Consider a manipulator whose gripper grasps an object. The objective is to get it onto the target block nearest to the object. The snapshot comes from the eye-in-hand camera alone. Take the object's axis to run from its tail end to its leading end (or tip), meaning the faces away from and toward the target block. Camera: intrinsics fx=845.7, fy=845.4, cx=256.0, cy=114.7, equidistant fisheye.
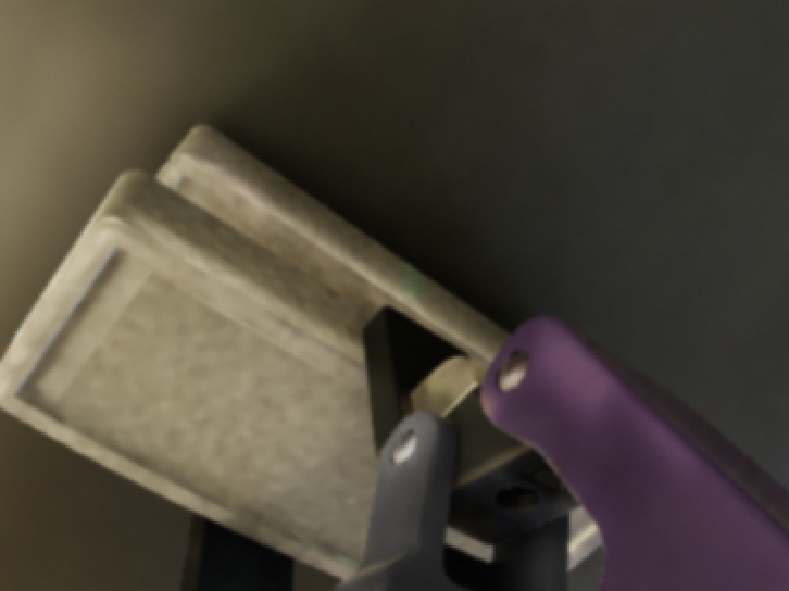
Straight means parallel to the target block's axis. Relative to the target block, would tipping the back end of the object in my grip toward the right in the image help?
No

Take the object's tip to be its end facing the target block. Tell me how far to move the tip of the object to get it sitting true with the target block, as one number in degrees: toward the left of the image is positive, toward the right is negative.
-7°

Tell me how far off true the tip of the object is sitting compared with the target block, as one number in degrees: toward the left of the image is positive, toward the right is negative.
7°

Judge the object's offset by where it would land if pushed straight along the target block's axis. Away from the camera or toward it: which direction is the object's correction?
Away from the camera.

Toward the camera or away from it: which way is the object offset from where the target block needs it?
Toward

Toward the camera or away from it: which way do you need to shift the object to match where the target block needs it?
Away

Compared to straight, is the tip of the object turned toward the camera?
No

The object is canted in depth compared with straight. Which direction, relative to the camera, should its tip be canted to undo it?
Toward the camera

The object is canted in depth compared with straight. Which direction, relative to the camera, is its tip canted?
Away from the camera

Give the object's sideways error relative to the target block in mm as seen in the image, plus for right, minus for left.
-1.9 mm

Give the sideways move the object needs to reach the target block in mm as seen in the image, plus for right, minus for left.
+1.9 mm
